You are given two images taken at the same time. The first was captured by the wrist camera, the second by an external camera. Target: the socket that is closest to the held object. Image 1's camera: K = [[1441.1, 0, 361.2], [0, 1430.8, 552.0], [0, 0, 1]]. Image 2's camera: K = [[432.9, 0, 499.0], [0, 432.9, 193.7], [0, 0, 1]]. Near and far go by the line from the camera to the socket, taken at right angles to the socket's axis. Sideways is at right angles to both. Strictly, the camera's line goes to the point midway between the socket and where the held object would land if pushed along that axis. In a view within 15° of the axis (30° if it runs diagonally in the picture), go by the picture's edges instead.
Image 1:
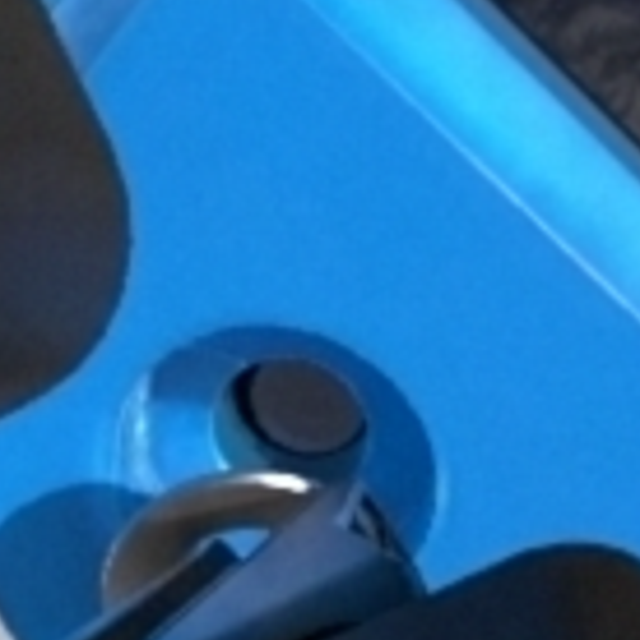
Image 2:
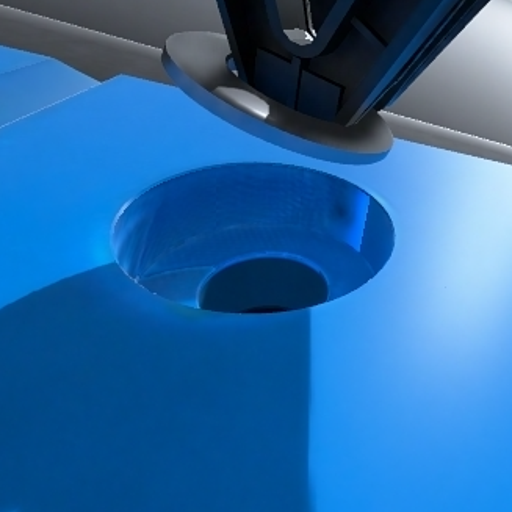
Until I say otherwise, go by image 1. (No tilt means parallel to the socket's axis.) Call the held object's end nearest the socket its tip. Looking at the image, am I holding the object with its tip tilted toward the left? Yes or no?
Yes
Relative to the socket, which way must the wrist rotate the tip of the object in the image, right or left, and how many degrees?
Right, 17.0 degrees
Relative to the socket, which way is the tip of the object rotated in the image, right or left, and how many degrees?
Left, 17.0 degrees
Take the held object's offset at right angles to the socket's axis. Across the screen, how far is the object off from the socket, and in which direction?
1 mm to the right
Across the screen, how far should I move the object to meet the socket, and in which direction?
1 mm to the left
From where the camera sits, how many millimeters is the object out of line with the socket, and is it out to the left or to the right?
1 mm, to the right
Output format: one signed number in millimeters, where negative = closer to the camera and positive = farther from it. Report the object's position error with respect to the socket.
2
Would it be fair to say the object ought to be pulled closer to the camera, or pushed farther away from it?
pulled
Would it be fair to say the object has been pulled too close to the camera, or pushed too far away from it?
pushed
